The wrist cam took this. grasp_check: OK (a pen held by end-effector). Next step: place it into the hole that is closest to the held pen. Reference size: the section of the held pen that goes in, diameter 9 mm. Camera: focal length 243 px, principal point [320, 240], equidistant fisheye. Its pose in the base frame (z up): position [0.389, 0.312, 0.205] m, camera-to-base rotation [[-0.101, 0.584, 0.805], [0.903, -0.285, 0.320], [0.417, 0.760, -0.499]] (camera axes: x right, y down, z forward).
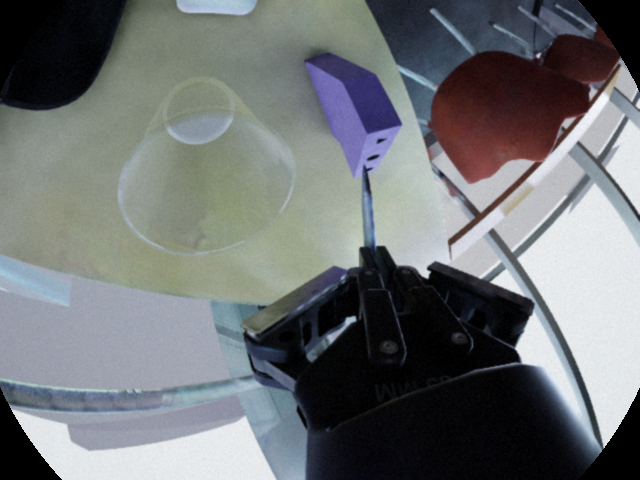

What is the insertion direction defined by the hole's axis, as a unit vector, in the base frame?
[-0.50, -0.02, -0.86]
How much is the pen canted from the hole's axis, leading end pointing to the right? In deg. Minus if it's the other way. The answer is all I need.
13.9
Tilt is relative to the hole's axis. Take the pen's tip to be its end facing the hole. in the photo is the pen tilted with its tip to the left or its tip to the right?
right
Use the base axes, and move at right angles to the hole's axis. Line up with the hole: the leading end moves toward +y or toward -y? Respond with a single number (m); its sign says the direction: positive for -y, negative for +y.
-0.0086
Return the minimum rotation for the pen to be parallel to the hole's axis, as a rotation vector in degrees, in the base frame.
[-18, 5, 10]
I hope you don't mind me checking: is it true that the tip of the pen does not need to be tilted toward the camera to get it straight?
No
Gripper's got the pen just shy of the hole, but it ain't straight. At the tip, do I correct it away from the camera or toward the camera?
Toward
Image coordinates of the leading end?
[364, 164]
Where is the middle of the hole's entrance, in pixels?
[373, 157]
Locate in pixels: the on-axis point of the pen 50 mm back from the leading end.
[368, 223]
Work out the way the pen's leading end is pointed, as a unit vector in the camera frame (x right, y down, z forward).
[-0.01, -0.98, 0.21]
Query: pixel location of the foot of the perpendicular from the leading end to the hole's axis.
[374, 160]
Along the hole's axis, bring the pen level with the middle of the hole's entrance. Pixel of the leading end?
[362, 160]
